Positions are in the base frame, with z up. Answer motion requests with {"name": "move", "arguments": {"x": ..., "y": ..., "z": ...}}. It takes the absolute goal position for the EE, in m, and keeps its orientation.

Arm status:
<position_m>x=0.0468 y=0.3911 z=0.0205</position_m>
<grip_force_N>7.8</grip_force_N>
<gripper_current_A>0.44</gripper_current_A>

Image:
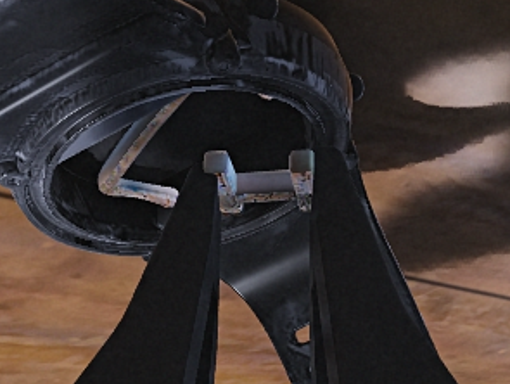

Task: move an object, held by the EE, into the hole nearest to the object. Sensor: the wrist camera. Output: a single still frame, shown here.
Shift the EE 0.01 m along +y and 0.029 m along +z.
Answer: {"name": "move", "arguments": {"x": 0.0468, "y": 0.4011, "z": 0.0495}}
